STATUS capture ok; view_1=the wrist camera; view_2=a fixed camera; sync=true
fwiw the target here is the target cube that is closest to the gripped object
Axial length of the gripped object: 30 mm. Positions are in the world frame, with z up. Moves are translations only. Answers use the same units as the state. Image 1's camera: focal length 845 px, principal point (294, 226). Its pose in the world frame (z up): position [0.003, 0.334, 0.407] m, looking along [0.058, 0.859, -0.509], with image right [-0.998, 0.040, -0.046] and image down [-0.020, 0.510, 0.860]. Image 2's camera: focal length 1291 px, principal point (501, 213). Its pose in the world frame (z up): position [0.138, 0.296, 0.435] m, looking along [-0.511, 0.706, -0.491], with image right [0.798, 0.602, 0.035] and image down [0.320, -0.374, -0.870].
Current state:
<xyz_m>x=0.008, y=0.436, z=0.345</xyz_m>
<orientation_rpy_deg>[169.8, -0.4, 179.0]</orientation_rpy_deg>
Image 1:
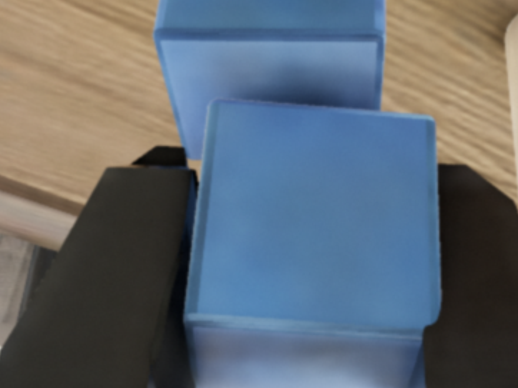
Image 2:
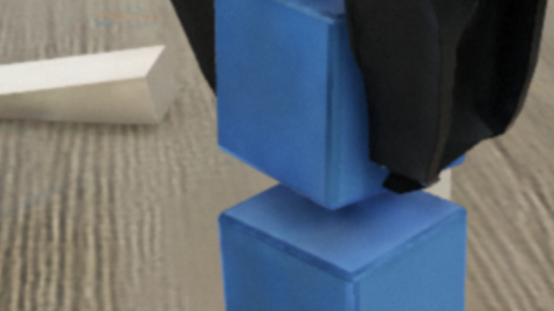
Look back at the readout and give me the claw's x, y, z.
x=0.008, y=0.436, z=0.345
